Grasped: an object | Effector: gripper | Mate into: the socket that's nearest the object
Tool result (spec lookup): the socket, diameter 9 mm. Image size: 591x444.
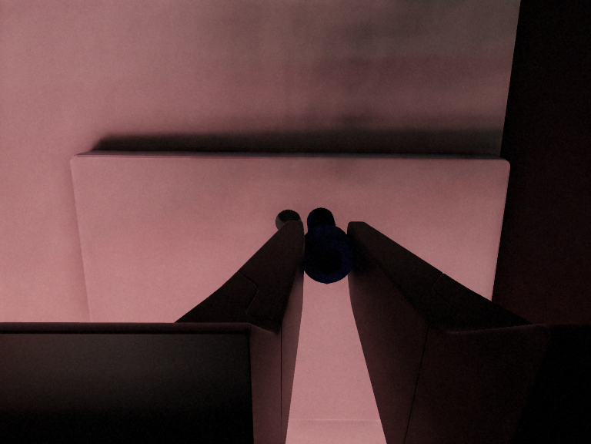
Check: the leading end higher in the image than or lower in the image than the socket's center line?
higher

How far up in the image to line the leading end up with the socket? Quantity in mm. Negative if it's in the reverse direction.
-6.4

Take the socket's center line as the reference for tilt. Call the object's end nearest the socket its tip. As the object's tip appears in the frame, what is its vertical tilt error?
Tip tilted up

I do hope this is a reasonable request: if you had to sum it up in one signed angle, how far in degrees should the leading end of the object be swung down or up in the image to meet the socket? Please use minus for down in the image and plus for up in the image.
-4.9°
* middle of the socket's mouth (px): [288, 222]
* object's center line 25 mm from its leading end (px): [326, 254]
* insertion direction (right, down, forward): [0.01, -0.26, 0.97]
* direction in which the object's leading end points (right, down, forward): [-0.01, -0.34, 0.94]
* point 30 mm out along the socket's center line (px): [286, 249]
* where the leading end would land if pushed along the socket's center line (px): [317, 204]
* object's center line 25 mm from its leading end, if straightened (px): [325, 246]
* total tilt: 4.9°
